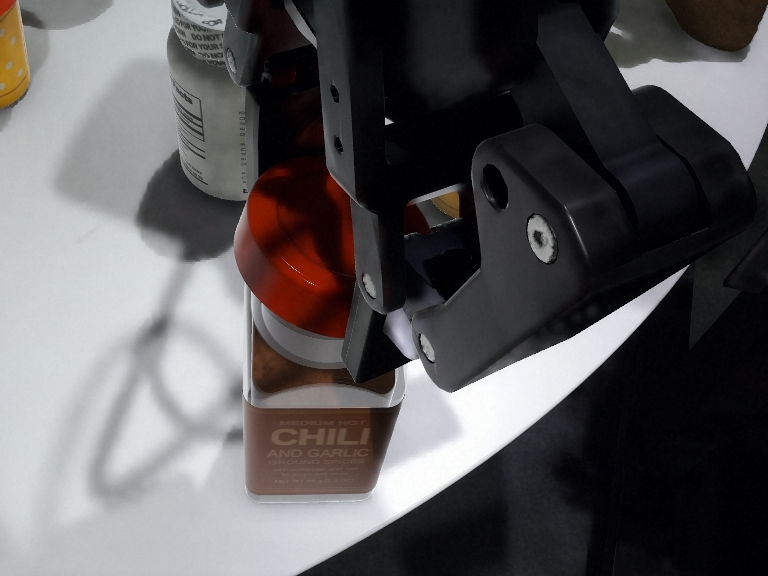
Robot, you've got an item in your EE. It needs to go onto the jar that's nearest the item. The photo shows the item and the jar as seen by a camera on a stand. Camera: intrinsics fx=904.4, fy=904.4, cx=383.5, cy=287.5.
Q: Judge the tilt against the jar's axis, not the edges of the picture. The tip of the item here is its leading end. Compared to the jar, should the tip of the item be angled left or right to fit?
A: Right.

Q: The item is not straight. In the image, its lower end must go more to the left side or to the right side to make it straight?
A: right

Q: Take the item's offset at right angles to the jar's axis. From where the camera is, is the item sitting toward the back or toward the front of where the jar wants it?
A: front

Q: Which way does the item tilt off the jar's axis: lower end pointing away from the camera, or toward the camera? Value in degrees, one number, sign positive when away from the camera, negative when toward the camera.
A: -9
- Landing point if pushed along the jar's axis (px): (325, 276)
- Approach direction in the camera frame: [-0.12, 0.54, 0.83]
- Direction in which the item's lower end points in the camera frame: [-0.35, 0.61, 0.71]
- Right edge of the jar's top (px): (410, 280)
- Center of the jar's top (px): (331, 270)
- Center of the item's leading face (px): (327, 261)
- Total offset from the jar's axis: 0.0022 m
